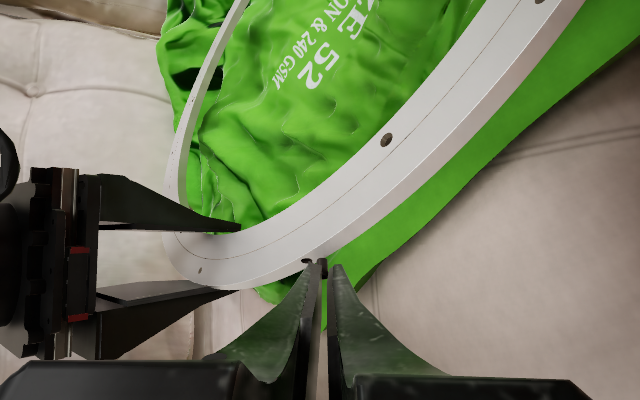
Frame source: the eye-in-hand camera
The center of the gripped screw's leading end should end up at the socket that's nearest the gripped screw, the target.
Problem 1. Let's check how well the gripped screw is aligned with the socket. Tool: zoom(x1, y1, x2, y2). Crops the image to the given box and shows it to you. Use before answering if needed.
zoom(270, 210, 370, 310)
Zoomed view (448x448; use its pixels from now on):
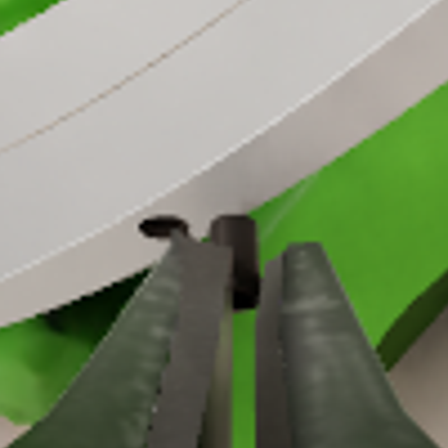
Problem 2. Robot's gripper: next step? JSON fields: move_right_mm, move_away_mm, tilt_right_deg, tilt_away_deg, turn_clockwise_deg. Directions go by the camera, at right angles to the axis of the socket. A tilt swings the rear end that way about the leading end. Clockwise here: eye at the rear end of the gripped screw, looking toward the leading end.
{"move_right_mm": -5.8, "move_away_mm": 3.6, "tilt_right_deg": -1, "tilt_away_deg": 6, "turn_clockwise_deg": 0}
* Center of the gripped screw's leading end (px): (233, 227)
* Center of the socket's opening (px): (164, 227)
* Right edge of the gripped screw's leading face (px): (257, 226)
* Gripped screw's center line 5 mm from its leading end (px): (234, 278)
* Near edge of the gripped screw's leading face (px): (233, 213)
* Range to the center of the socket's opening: 16.1 cm
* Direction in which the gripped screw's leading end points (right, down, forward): [-0.02, -0.75, 0.67]
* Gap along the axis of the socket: 1.8 mm
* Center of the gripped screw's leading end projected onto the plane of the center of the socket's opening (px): (232, 208)
